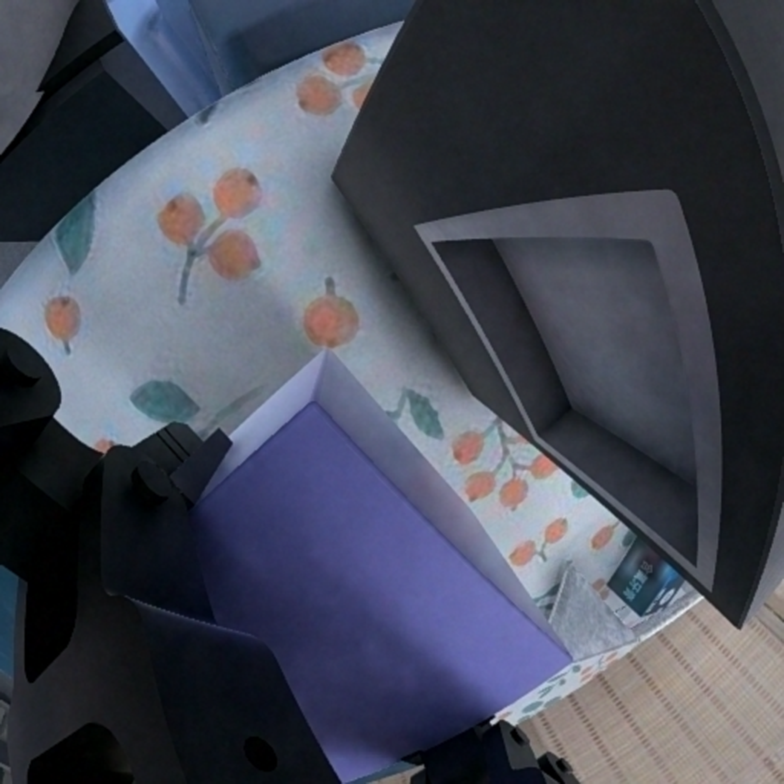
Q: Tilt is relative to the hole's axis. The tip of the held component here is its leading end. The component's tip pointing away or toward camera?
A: toward
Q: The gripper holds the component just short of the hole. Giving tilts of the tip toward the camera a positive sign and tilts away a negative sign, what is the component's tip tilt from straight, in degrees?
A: +2°
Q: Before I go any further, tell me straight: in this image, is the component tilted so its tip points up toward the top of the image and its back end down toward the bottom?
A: Yes
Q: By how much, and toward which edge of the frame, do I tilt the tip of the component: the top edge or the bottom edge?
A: 4° toward the bottom edge
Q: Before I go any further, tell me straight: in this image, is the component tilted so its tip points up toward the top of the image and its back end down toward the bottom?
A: Yes
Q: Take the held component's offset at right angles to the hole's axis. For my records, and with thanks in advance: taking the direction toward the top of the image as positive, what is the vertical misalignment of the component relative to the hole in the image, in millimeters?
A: +2 mm
